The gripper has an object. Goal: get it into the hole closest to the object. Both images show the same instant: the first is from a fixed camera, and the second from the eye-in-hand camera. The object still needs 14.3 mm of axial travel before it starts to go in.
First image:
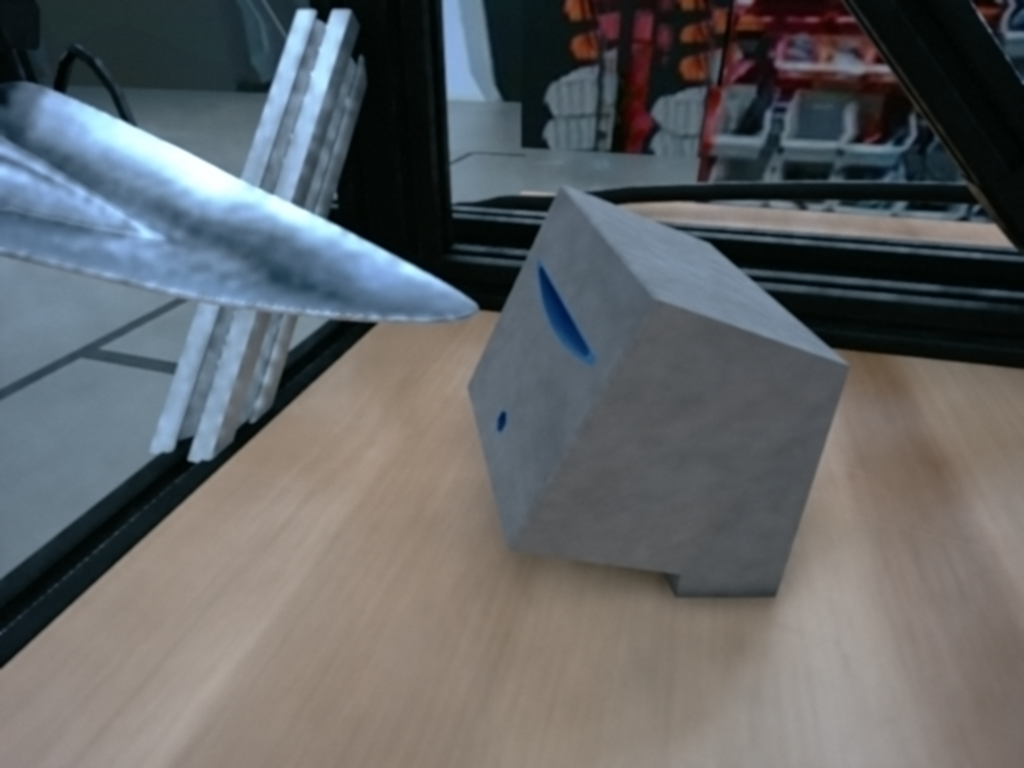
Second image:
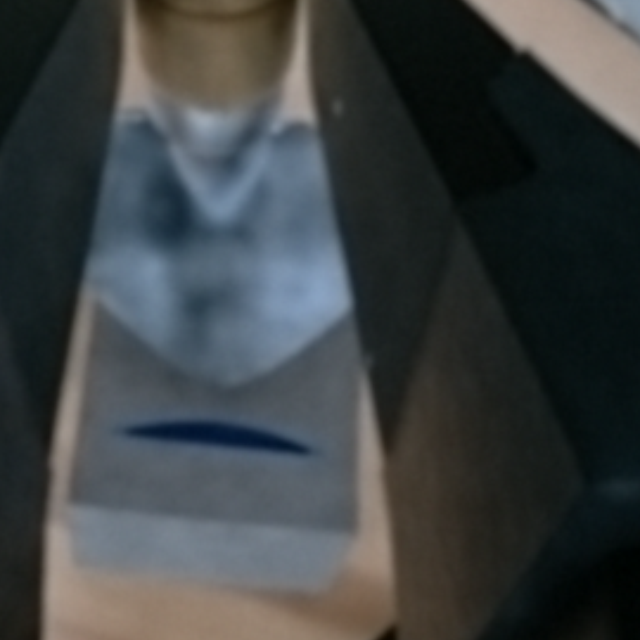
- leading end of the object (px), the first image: [477, 308]
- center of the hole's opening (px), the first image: [557, 313]
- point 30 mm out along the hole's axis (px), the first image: [393, 263]
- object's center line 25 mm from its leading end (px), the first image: [329, 270]
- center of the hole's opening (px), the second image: [218, 434]
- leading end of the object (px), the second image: [221, 384]
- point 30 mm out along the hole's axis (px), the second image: [234, 359]
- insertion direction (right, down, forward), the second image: [-0.17, 0.63, 0.75]
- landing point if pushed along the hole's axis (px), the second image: [214, 418]
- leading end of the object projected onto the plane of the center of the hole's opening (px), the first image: [551, 330]

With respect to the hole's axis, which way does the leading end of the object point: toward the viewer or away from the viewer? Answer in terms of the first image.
away

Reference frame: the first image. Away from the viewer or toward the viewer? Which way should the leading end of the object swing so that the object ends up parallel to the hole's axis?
toward

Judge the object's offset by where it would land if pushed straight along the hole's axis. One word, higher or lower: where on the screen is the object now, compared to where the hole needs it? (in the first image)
lower

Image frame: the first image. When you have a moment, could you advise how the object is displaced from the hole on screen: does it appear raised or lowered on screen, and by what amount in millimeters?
Lowered, 3.1 mm

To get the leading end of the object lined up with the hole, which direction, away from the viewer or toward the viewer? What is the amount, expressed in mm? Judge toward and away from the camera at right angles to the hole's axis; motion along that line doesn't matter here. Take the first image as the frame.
toward, 0.3 mm

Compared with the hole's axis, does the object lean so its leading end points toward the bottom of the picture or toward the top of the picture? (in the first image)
up

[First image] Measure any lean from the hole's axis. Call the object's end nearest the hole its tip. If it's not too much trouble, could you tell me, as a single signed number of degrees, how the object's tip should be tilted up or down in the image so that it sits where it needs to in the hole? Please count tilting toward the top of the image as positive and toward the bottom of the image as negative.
-2°
